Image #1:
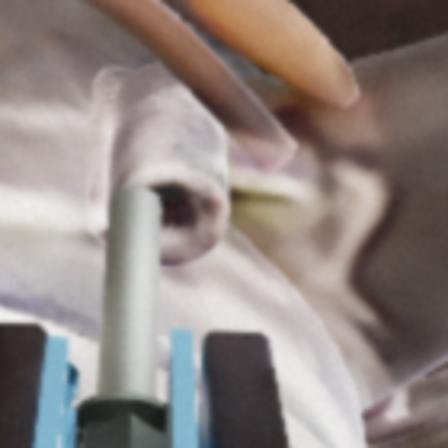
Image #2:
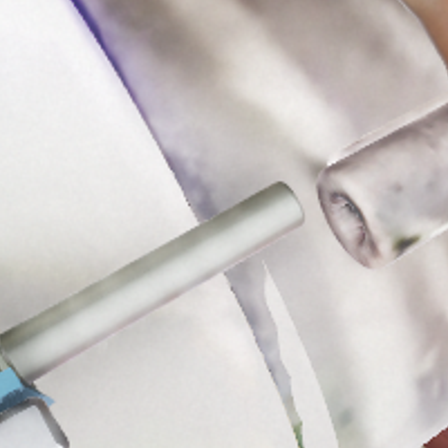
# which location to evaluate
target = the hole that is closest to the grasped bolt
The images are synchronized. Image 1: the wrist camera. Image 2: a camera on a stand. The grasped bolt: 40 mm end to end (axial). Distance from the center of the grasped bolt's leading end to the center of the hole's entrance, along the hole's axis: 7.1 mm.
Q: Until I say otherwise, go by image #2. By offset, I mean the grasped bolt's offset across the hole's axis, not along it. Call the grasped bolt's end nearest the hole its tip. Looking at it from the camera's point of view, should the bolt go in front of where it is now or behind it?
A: behind
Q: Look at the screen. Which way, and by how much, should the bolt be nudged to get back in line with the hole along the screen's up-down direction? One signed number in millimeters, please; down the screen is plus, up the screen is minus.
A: +5.3 mm
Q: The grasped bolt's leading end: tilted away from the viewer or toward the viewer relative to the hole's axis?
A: toward
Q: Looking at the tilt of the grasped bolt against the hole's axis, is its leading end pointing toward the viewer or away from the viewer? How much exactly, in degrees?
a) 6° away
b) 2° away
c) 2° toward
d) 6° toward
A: d
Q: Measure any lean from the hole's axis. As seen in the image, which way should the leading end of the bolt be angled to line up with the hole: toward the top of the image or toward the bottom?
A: bottom
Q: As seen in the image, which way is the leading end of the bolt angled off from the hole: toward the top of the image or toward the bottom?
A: top
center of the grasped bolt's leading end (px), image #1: x=135, y=203
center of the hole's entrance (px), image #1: x=167, y=218
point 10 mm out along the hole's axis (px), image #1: x=165, y=269
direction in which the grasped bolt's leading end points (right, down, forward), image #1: [0.04, -0.58, 0.81]
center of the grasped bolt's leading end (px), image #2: x=294, y=201
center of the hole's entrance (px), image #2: x=348, y=221
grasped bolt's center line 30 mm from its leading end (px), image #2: x=50, y=338
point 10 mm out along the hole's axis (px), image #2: x=281, y=258
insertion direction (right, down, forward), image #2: [0.78, -0.45, 0.44]
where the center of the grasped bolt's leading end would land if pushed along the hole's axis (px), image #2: x=343, y=175
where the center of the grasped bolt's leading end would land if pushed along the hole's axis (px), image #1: x=137, y=169
